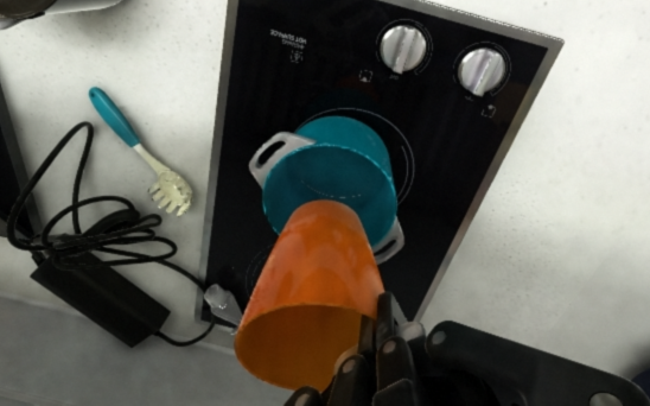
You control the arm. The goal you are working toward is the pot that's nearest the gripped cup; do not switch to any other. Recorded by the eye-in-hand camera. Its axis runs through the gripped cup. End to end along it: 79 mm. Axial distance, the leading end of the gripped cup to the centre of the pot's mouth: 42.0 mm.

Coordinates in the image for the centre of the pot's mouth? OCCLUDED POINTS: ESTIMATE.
(328, 205)

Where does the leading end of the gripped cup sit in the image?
(325, 226)

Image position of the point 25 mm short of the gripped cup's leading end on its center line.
(322, 257)

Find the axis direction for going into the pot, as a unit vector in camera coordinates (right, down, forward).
[0.08, -0.37, 0.93]

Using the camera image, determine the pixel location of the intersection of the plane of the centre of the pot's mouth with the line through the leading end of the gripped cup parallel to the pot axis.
(331, 191)

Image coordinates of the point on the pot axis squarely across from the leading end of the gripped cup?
(321, 241)

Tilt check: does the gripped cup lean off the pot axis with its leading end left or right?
left

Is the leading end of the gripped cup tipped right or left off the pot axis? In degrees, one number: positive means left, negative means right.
5

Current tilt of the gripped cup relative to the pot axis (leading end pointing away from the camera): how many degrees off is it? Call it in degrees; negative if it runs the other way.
-6

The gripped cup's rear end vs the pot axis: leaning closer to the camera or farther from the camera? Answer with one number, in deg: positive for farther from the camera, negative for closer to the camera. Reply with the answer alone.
6

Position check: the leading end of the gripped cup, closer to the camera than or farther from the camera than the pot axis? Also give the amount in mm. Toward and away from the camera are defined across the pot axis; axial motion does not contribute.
13.8 mm closer

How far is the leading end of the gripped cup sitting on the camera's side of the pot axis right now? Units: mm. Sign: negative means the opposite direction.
13.8
